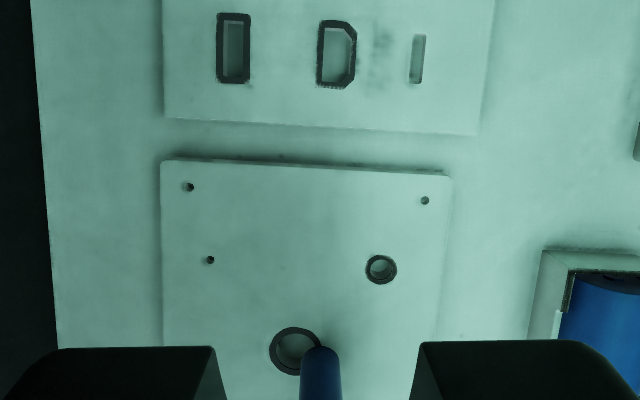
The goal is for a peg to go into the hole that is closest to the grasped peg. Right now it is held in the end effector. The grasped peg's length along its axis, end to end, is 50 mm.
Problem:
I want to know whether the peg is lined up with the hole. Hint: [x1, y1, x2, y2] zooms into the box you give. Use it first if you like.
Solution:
[230, 250, 380, 400]
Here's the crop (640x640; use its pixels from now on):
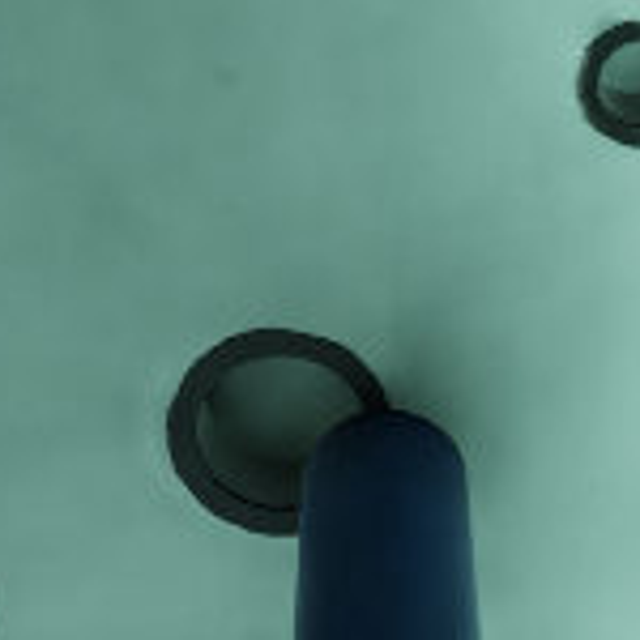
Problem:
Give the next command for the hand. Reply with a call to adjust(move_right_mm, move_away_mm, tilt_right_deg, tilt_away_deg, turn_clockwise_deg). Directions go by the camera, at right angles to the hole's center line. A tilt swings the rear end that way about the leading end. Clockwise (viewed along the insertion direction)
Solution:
adjust(-10.2, -3.7, 0, 1, 0)
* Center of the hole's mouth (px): (281, 434)
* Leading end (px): (385, 481)
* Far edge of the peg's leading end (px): (382, 555)
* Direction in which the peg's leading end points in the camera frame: [-0.01, -0.20, 0.98]
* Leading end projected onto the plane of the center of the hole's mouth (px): (385, 471)
